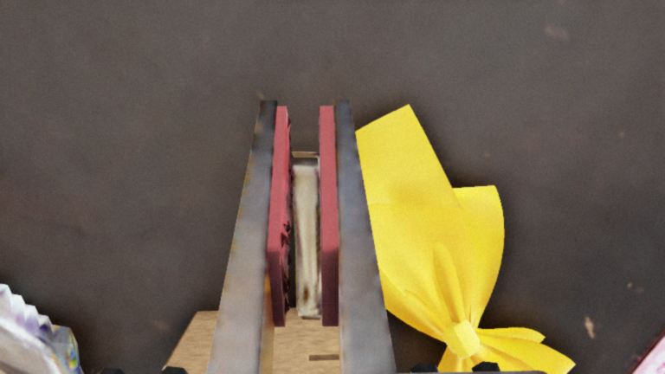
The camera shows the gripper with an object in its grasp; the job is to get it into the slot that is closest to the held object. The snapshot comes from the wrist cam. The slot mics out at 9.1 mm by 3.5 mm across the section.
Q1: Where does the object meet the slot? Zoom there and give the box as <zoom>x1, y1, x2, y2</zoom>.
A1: <zoom>260, 164, 470, 374</zoom>
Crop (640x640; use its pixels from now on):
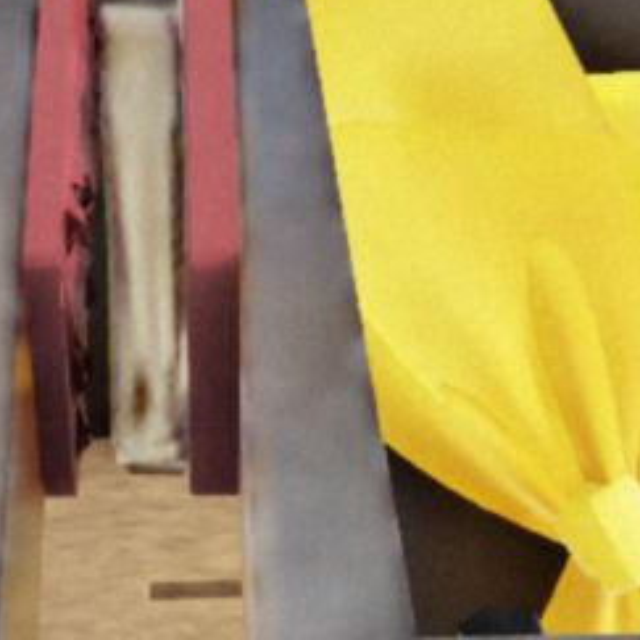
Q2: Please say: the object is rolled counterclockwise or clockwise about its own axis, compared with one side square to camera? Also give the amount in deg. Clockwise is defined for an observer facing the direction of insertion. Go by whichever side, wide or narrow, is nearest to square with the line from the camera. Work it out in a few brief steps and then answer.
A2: Across its leading end, its midline runs from x=119, y=470 to x=192, y=474
Square to the camera, that would run from x=119, y=473 to x=193, y=470
So it's rolled about 9° clockwise
Final answer: 9° clockwise
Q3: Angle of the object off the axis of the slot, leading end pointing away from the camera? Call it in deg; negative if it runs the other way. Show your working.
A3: If it were straight, the object would be seen about 71° from end-on
It's seen about 53° from end-on
Its tail end leans 71 - 53 = 18° towards the camera, so its leading end points away from the camera
Final answer: 18
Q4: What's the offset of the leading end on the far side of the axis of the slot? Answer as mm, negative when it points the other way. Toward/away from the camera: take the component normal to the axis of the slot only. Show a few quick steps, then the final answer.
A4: Leading end at x=156, y=472, slot at x=201, y=589
Gap along the axis ≈ 6.3 mm
Pushed straight in, it lands at x=159, y=544
Its miss has a component of 47.4 px away from the camera
Scale that way ≈ 4.68 px/mm
Offset = 47.4 / 4.68 = 10.1 mm
Final answer: 10.1
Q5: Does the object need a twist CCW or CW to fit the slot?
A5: It needs a 6° twist CCW.
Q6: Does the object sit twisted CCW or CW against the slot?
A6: It sits twisted 6° CW.
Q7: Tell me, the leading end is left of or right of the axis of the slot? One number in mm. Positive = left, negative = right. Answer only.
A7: 3.2
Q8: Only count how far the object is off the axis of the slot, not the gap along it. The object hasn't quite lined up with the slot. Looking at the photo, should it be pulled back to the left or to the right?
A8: It should be pulled back to the right.
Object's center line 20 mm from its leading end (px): x=149, y=267
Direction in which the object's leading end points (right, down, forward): [0.01, 0.89, 0.45]
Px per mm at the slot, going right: 12.7
